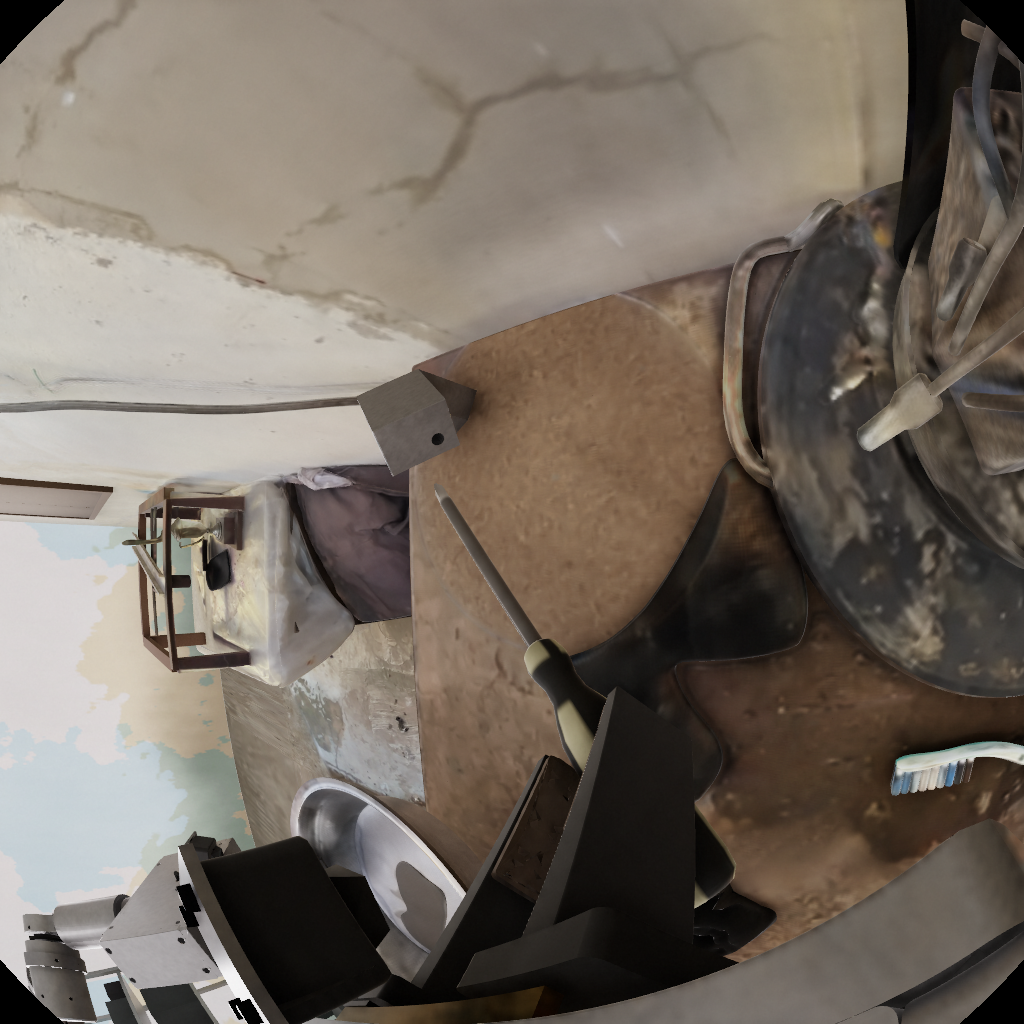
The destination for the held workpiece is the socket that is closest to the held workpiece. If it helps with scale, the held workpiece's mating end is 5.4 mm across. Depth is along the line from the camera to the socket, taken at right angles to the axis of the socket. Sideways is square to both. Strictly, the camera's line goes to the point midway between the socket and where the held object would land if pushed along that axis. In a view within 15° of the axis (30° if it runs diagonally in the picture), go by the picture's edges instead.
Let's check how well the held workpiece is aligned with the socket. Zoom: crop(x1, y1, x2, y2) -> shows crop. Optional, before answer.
crop(380, 390, 500, 510)
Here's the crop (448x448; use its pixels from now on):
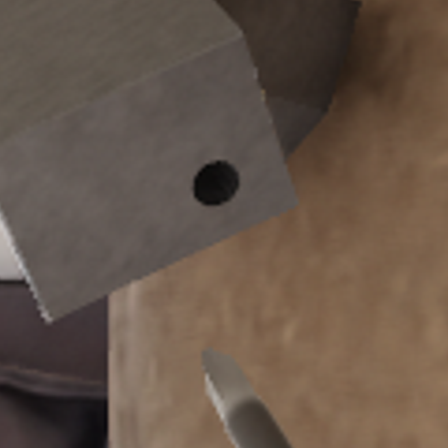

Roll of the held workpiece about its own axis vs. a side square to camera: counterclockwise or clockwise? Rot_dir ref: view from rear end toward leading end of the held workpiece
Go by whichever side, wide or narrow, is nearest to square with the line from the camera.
Clockwise

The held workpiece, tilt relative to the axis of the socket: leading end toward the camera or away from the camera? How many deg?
3° toward

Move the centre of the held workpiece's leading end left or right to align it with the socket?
Right

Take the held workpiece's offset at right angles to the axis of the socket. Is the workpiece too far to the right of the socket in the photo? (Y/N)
N
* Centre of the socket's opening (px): (216, 183)
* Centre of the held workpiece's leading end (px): (206, 351)
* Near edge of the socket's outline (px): (204, 165)
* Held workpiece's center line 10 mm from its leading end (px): (235, 400)
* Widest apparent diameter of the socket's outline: 50 px
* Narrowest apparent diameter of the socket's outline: 42 px
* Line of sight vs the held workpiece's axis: 40°
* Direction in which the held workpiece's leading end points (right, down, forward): [-0.45, -0.59, 0.67]
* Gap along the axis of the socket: 27.0 mm
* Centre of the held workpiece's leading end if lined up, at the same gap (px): (289, 283)
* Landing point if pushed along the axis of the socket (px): (140, 245)
